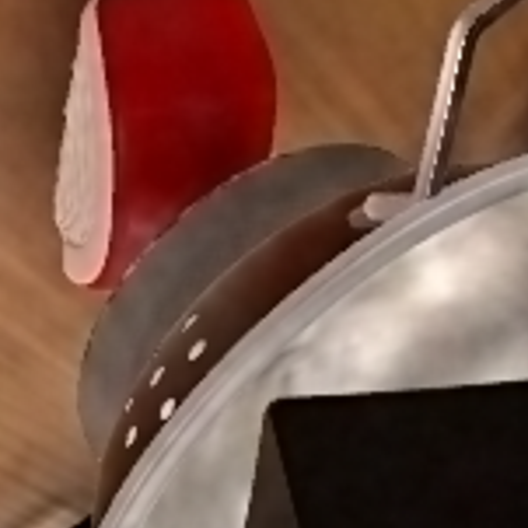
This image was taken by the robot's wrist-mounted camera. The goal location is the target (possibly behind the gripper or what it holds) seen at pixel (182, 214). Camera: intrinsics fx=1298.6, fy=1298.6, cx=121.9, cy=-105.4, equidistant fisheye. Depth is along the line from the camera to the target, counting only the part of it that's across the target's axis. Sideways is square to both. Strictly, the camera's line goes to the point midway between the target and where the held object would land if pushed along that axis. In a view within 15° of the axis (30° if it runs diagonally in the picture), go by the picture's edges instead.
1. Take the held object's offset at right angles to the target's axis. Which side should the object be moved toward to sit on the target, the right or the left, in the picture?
left
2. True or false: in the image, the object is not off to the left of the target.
True
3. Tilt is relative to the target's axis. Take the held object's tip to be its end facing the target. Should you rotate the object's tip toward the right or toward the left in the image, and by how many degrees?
Toward the right, 9°
